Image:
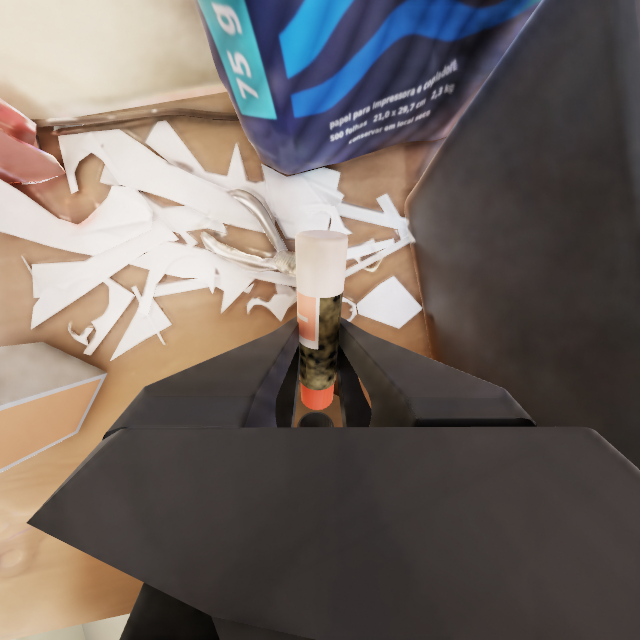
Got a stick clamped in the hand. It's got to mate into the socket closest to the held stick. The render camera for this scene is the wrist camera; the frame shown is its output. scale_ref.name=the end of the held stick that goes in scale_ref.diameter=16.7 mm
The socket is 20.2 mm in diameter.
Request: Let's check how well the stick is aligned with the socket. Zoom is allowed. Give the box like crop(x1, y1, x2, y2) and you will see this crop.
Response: crop(240, 310, 450, 520)
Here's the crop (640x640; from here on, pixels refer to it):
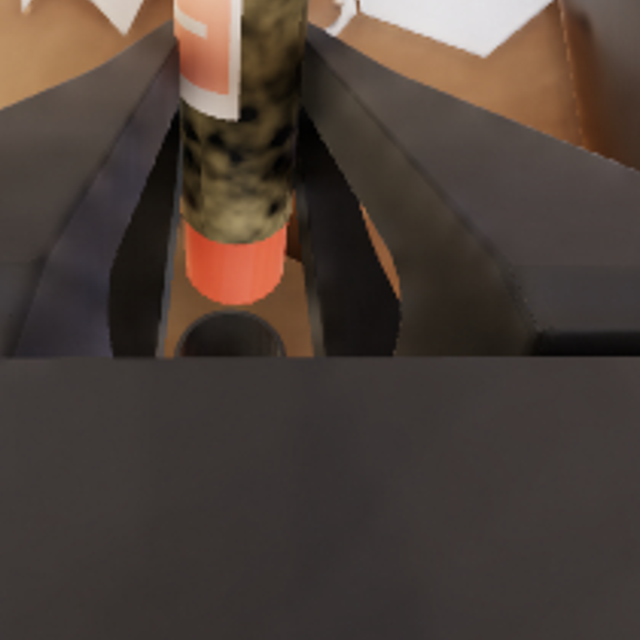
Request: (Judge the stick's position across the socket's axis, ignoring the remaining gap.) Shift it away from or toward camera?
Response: Away
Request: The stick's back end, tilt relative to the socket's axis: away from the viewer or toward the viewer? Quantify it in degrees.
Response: 0°
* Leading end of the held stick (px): x=234, y=266
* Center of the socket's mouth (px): x=230, y=358
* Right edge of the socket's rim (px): x=281, y=359
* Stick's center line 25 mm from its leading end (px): x=237, y=155
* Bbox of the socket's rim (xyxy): [179, 313, 281, 408]
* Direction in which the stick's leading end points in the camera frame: [-0.03, 0.86, 0.51]
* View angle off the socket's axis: 34°
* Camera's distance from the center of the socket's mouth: 15.0 cm
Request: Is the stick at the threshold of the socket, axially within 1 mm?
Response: No
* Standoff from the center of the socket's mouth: 29.4 mm
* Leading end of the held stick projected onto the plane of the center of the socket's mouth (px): x=231, y=368
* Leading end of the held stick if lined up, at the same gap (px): x=233, y=255
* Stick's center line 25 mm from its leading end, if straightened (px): x=237, y=156
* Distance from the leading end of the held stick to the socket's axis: 2.3 mm
